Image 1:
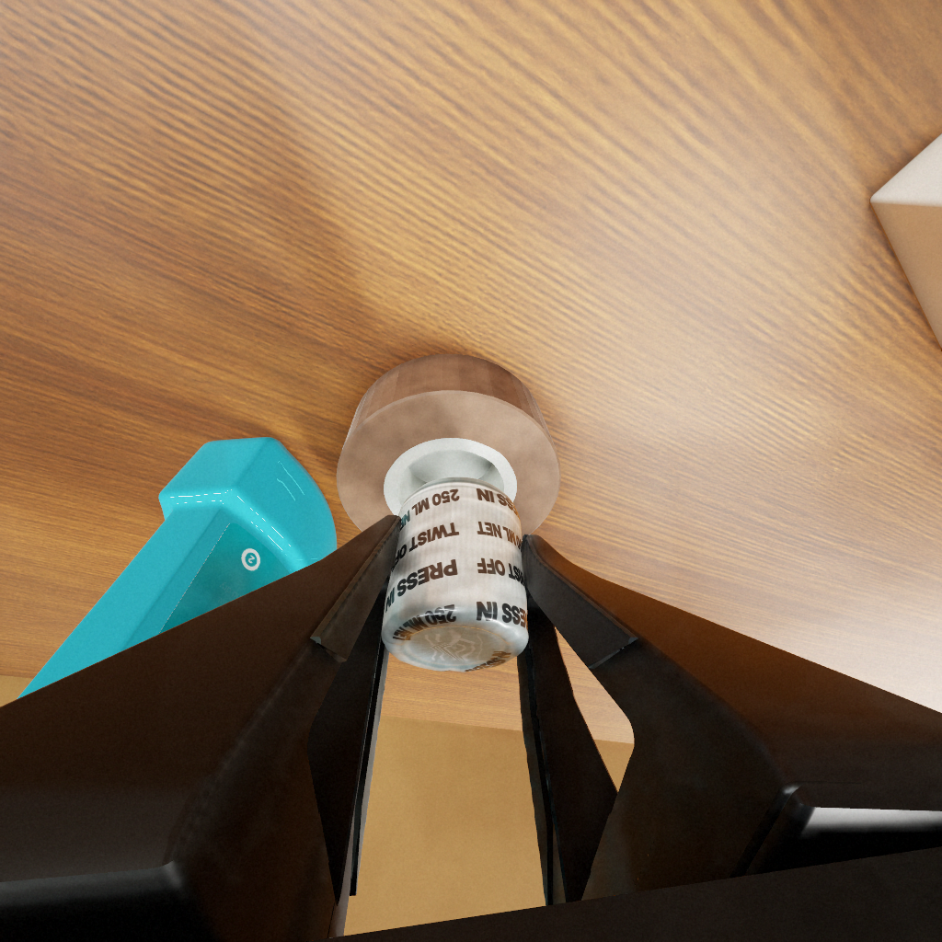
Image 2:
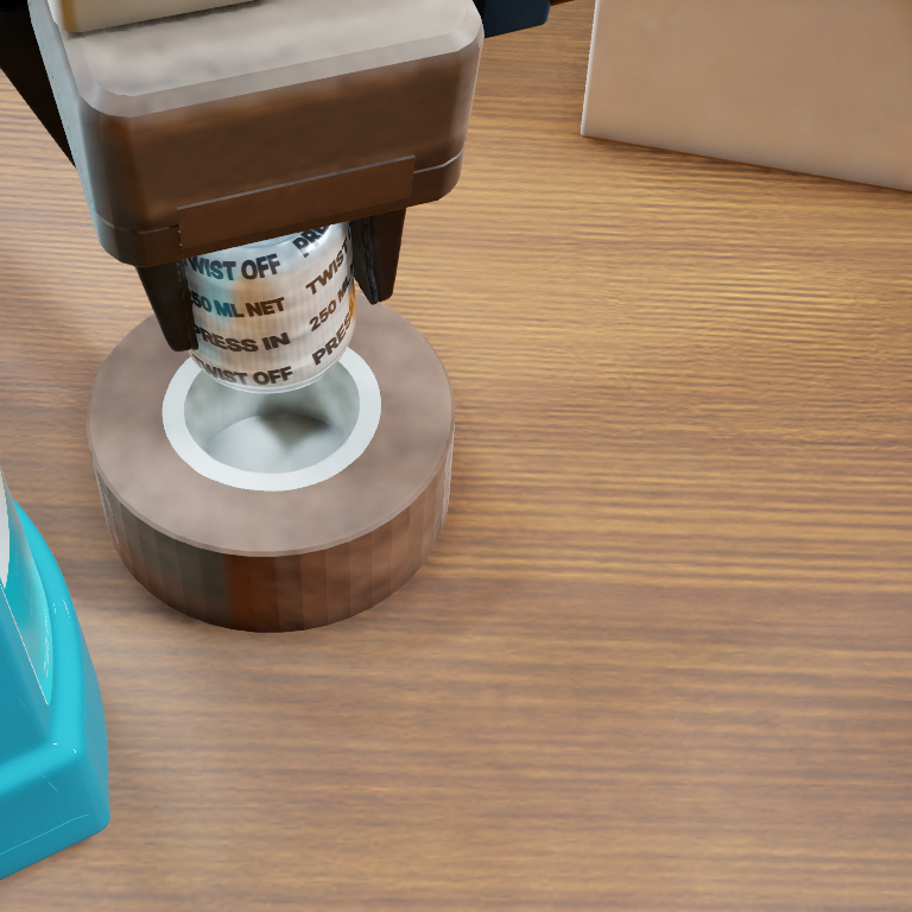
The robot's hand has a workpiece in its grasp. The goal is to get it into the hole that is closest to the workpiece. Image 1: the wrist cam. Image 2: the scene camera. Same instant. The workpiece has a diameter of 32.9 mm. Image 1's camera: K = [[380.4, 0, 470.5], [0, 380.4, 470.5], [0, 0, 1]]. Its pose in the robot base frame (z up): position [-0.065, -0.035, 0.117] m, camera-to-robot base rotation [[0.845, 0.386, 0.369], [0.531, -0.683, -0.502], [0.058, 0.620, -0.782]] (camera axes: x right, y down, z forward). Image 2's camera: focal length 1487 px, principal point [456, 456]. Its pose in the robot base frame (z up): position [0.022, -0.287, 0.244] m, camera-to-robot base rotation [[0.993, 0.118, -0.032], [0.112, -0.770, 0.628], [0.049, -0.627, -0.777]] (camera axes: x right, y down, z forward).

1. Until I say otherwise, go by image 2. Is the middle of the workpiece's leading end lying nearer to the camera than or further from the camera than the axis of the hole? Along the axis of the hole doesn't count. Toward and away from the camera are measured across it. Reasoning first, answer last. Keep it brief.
Image 2: leading end at [269, 329], hole at [272, 404]
Image 1: leading end at [459, 514], hole at [450, 492]
Let g be the gap along the axis, d the offset away from image 2's camera, and s the offset to the right in image 2
s ≈ 0.5 mm
In image 2 it looks 14.0 mm out along the axis: 0.66 g + 0.76 d = 14.0
In image 1 it looks 6.0 mm out along the axis: 0.66 g - 0.71 d + 0.22 s = 6.0
Solving: g = 14.9 mm, d = 5.5 mm
Final answer: Further
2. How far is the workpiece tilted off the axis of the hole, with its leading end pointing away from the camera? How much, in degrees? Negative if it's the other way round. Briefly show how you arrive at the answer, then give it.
Leading end at [269, 329]
20 mm back along its center line: [262, 260]
If it were straight, that would be at [264, 251]
The difference has a component of 8.9 px nearer to the camera
At about 3.94 px/mm, that's 8.9 / 3.94 = 2.3 mm
Its back end leans asin(2.3 / 20) = 7° that way, so its leading end points further from the camera
Final answer: +7
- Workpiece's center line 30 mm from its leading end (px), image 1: [456, 618]
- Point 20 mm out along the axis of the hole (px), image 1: [452, 540]
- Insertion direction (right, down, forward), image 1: [-0.06, -0.62, 0.78]
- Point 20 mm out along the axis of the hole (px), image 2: [267, 332]
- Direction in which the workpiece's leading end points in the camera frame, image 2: [-0.04, 0.53, 0.84]
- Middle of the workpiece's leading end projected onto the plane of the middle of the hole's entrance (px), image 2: [273, 382]
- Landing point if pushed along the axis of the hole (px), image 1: [457, 479]
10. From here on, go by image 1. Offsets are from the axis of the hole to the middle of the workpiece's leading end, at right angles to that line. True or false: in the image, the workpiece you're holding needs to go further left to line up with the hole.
True
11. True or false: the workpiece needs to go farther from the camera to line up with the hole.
True
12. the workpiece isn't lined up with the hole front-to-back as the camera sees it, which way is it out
forward, toward the camera
